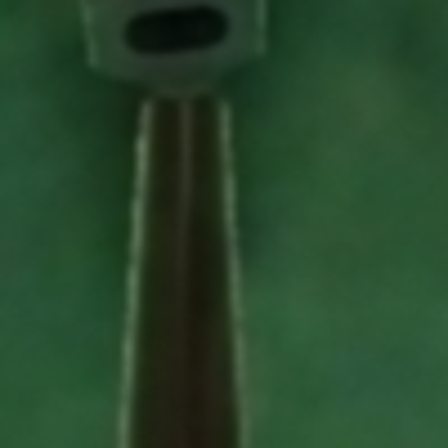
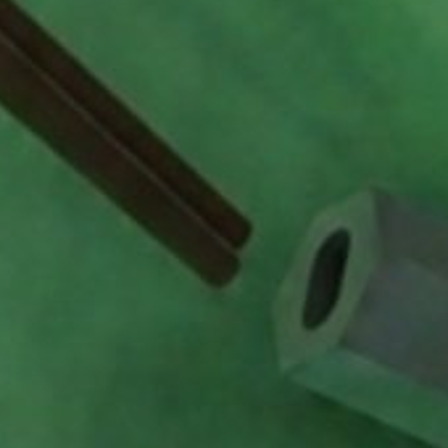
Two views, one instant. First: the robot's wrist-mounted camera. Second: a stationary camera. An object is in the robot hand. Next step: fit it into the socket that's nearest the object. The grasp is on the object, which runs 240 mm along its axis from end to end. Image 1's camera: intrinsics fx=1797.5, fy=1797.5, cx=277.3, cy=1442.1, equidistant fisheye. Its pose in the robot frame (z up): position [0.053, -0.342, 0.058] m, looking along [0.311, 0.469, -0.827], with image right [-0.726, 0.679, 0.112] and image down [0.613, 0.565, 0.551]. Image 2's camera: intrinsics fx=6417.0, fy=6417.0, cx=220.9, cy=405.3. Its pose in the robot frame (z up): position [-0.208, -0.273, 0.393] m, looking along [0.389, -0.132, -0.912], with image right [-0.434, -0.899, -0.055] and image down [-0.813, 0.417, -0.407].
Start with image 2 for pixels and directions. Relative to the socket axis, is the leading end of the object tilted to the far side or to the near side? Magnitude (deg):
14° to the far side

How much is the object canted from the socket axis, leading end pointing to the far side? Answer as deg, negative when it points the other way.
14

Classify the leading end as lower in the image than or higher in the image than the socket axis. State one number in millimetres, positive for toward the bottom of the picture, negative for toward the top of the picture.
1.6

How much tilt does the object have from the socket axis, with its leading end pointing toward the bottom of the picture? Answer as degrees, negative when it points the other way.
14

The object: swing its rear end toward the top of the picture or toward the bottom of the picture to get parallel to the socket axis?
down

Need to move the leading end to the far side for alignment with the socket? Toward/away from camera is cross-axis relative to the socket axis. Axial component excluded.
no

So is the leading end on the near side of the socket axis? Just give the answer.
no
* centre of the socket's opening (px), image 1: (176, 30)
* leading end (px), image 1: (184, 109)
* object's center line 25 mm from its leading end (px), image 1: (183, 240)
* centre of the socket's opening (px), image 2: (326, 279)
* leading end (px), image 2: (232, 255)
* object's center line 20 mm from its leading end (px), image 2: (94, 132)
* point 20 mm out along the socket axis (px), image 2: (138, 192)
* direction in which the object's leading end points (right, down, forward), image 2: [0.60, 0.53, 0.60]
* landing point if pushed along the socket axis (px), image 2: (304, 289)
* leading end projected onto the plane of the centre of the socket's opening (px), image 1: (175, 56)

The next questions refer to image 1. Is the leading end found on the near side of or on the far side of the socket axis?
far side

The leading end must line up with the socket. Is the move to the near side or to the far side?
near side
